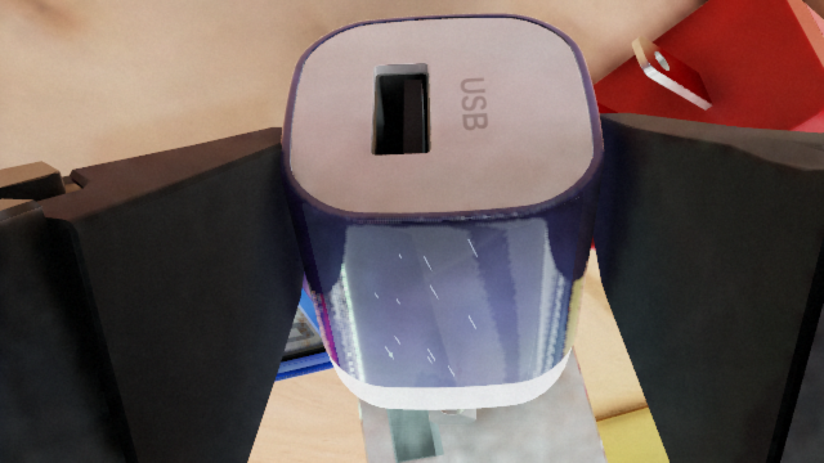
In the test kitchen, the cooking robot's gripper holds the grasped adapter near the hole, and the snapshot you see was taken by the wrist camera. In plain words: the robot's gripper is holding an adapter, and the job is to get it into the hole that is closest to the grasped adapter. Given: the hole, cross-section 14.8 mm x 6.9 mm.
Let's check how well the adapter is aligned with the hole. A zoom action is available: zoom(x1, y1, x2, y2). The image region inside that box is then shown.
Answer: zoom(220, 23, 660, 463)
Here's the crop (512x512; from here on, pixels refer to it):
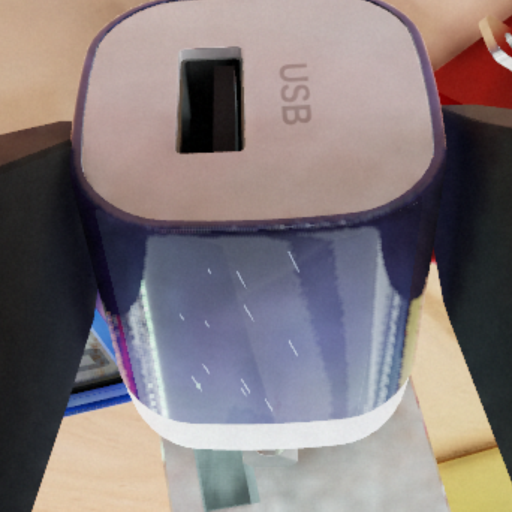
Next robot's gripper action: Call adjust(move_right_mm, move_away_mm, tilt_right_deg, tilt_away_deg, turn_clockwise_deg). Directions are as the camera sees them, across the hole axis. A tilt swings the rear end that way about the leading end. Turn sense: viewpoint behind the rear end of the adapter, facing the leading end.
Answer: adjust(-5.3, -3.5, 6, -10, -10)
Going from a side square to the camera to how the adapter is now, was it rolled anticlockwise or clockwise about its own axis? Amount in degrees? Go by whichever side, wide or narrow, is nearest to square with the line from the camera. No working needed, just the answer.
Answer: Clockwise, 1°
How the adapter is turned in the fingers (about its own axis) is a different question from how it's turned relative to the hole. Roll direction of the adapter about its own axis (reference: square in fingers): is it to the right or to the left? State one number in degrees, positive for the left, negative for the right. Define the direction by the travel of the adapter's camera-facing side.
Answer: 0
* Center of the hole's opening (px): (221, 448)
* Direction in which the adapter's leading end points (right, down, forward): [0.06, 0.65, 0.76]
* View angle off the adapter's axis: 31°
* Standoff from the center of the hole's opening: 4.2 mm
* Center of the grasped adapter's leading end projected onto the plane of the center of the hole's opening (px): (267, 427)
